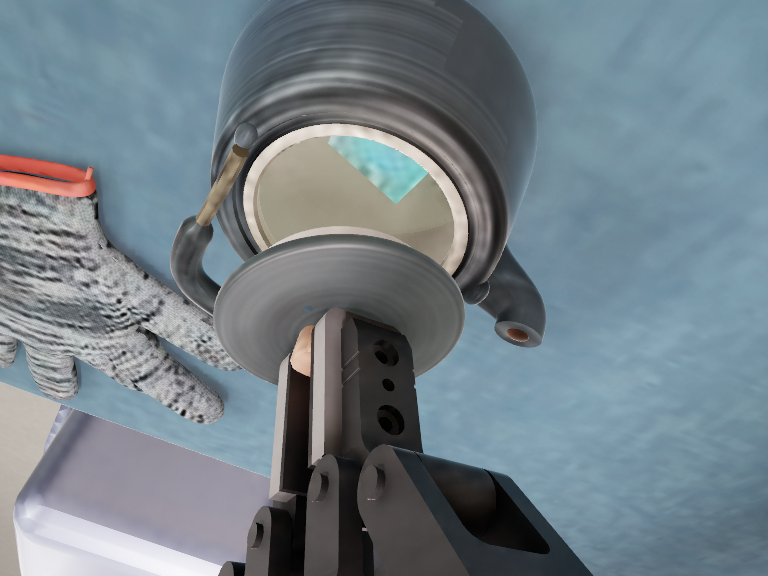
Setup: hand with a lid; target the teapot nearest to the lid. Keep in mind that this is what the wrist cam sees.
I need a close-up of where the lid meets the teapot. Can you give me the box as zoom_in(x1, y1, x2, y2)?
zoom_in(140, 0, 510, 370)
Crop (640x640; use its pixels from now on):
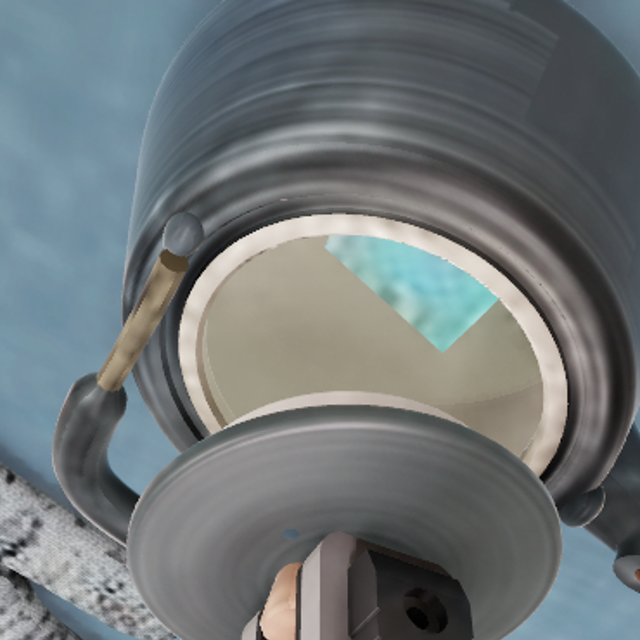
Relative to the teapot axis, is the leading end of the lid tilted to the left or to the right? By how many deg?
left, 14°
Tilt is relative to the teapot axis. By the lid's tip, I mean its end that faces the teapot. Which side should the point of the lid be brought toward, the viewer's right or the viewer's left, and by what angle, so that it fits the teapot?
The viewer's right, 14°
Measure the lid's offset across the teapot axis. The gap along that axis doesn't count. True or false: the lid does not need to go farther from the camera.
True
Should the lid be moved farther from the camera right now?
No
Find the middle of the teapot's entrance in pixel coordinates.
(369, 392)
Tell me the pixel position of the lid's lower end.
(347, 505)
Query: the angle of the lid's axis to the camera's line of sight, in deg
50°
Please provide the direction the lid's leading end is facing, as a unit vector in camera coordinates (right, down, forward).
[-0.06, -0.76, 0.65]
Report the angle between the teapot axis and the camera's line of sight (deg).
41°
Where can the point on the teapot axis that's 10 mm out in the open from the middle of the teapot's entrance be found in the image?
(354, 436)
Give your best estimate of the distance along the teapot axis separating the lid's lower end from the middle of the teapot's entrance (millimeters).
12.8 mm
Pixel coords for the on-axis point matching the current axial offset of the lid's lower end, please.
(349, 449)
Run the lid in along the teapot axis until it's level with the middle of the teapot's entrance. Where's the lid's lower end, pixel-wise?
(365, 448)
